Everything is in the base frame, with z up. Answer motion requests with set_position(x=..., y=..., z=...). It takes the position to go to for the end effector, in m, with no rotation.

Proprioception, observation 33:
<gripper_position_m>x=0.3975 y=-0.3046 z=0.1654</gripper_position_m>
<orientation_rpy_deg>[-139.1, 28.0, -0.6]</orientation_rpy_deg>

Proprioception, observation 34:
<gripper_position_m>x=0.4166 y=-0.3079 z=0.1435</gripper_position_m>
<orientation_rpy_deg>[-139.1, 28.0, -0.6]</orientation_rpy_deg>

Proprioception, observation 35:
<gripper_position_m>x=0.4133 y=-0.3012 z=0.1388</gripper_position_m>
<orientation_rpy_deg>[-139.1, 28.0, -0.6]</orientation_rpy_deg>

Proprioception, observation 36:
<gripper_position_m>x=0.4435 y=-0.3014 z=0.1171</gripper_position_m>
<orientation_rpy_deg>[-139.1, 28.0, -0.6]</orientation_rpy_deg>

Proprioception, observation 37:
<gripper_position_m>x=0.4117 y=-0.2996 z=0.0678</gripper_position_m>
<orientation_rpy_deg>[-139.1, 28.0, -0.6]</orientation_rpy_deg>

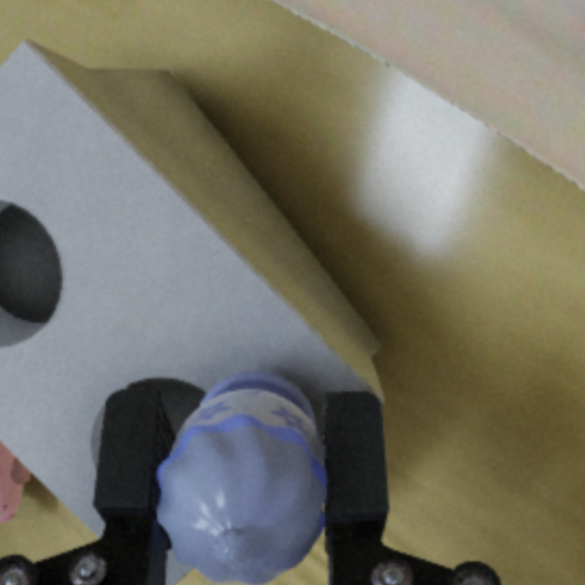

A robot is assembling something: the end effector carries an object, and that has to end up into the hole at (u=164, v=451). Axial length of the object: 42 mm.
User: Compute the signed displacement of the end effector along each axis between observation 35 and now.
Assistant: x=-0.0016 y=0.0016 z=-0.0710
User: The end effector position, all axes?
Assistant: x=0.4117 y=-0.2996 z=0.0678
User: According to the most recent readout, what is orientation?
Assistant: [-139.1, 28.0, -0.6]
